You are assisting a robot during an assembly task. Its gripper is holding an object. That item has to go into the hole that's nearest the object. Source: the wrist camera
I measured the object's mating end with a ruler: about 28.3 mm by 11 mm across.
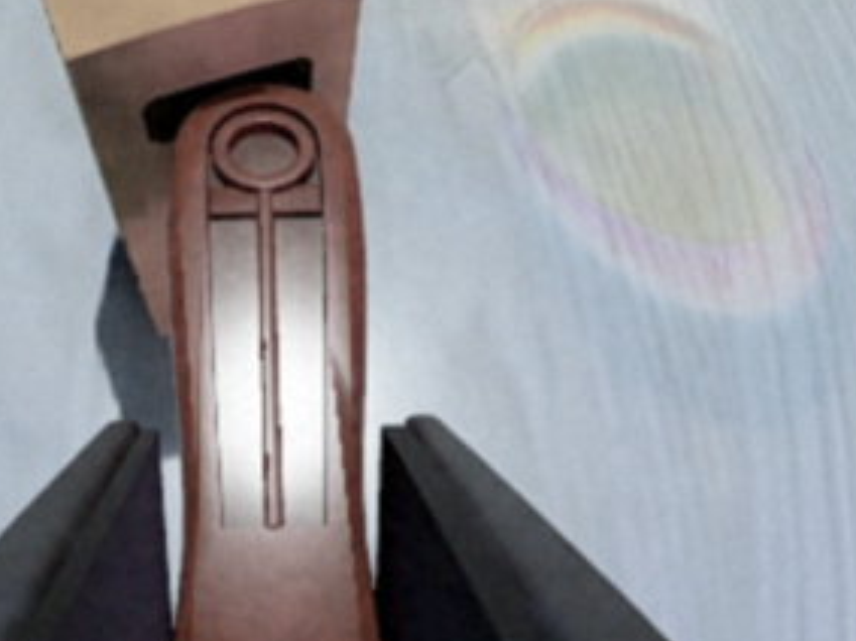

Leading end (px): (262,99)
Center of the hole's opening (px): (230,100)
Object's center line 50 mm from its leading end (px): (269,375)
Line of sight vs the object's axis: 47°
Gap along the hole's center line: 0.16 cm
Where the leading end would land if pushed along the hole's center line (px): (258,93)
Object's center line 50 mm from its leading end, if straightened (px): (390,354)
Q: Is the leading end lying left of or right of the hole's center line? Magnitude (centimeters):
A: Right, 0.47 cm
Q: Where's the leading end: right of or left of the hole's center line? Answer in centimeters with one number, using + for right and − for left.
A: 0.47
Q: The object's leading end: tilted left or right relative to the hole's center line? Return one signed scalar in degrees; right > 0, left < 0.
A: 19
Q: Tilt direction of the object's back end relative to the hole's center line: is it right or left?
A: Left
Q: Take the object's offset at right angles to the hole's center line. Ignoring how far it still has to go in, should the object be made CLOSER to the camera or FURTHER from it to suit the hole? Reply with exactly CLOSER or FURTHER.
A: CLOSER
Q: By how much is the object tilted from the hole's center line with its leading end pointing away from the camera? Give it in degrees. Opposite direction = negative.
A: 6
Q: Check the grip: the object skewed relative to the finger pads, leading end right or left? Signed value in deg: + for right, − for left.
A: 0
